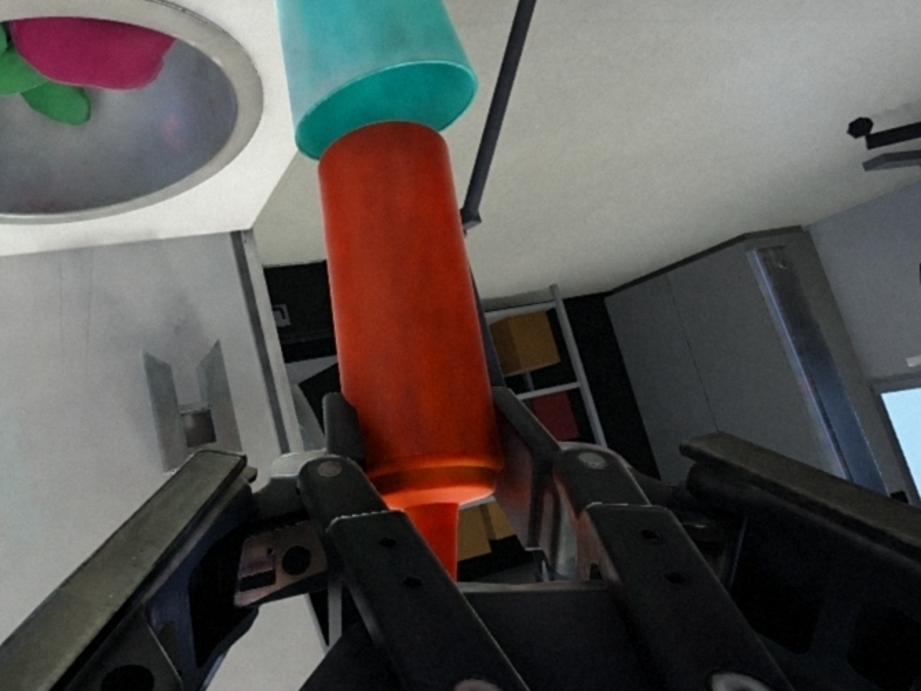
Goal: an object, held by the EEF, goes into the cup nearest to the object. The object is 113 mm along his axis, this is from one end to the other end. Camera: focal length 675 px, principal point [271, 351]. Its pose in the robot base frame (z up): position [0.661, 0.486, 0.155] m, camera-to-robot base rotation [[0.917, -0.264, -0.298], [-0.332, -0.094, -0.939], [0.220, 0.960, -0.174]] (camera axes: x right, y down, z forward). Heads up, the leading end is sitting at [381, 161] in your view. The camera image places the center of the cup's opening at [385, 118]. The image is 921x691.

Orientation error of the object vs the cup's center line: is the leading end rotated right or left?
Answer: right
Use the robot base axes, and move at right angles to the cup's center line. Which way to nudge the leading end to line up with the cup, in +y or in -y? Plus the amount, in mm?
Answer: +y, 10 mm
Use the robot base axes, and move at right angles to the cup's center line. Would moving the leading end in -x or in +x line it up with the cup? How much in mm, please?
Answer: +x, 4 mm
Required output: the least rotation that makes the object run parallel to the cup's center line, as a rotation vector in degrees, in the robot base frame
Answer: [13, 5, 0]
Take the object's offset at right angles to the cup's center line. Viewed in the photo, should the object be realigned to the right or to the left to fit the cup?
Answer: Right
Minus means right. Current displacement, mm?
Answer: 4 mm
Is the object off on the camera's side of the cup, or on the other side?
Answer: the other side
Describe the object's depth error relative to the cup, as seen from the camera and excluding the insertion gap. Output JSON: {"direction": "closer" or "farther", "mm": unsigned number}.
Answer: {"direction": "farther", "mm": 10}
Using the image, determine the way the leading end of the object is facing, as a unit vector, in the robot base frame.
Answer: [0.09, -0.23, -0.97]
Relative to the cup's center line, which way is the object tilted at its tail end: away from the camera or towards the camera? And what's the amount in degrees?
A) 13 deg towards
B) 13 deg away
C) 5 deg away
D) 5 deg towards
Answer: A
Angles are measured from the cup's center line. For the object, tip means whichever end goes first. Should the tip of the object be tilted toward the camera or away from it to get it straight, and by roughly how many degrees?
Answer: Toward the camera, 13°
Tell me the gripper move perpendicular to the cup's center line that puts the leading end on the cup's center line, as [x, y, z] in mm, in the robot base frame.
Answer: [4.4, 9.6, 0.0]
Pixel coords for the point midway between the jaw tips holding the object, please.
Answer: [414, 425]
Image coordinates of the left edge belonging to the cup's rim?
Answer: [300, 147]
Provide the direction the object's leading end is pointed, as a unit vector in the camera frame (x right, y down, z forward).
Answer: [-0.06, -0.93, 0.35]
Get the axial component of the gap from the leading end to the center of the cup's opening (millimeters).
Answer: 7 mm
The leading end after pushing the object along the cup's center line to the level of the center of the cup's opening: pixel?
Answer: [375, 139]
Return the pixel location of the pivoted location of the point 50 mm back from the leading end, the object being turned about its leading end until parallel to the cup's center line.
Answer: [429, 335]
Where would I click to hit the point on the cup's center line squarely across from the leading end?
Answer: [391, 142]
